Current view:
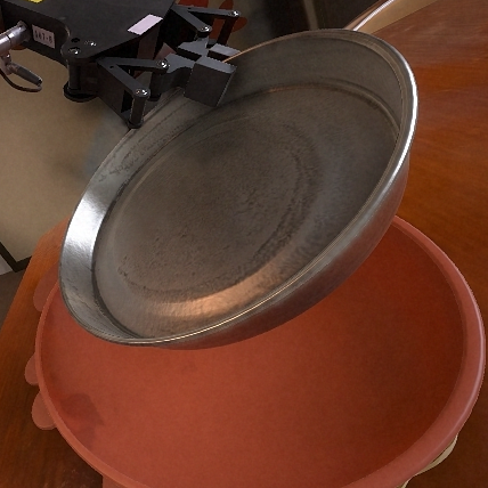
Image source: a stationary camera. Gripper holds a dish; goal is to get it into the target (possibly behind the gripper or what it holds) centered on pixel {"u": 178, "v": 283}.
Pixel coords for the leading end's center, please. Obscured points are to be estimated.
(191, 206)

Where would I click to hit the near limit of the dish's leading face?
(281, 328)

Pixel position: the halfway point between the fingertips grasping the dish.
(234, 82)

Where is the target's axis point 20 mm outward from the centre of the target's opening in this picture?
(160, 251)

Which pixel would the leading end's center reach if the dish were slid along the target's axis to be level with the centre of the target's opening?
(210, 246)

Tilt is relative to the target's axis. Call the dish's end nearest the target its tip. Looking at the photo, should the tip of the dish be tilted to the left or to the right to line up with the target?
To the left.

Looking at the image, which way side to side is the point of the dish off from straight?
Right

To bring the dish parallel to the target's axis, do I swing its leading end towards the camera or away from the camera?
Towards

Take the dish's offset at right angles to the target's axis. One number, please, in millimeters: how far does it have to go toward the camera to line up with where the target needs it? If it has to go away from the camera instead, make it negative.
+16.7 mm

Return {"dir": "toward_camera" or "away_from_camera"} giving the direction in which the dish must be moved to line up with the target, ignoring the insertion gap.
{"dir": "toward_camera"}
